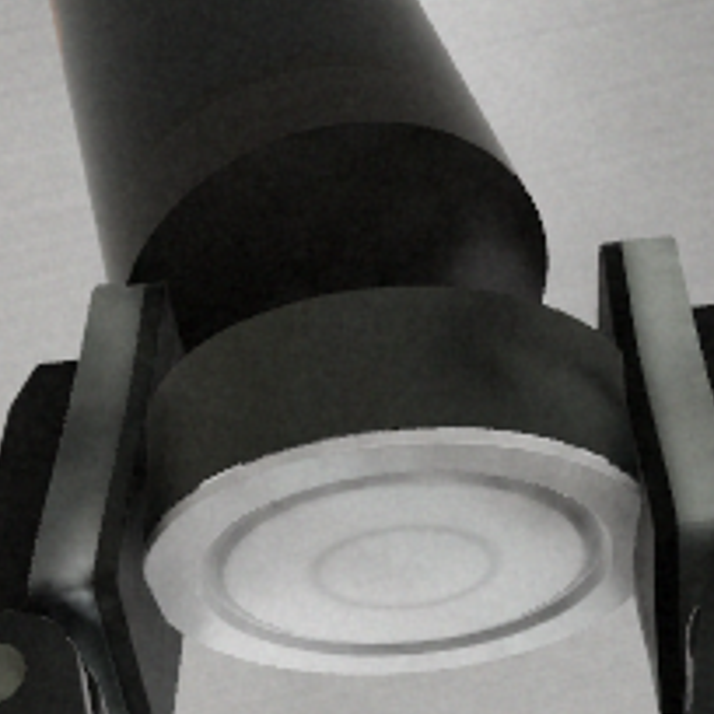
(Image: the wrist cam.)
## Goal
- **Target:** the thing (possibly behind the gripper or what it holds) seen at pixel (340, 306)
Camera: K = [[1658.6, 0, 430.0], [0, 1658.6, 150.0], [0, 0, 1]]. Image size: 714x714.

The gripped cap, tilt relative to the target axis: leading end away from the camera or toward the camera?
toward

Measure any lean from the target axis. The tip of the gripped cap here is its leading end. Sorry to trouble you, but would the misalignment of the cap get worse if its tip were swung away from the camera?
No

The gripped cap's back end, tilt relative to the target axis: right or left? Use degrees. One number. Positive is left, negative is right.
15

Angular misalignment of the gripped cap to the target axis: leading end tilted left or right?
right

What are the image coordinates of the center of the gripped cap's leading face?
[394, 426]

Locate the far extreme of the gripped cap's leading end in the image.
[448, 530]

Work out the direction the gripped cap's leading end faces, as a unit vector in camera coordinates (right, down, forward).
[-0.08, -0.77, 0.63]

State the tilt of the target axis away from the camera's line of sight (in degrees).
41°

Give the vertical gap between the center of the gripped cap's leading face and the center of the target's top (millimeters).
18.0 mm

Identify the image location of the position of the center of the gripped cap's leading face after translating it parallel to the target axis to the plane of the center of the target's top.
[342, 292]

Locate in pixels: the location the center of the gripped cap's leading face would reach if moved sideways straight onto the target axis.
[392, 440]

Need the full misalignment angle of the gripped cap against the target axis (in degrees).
20°
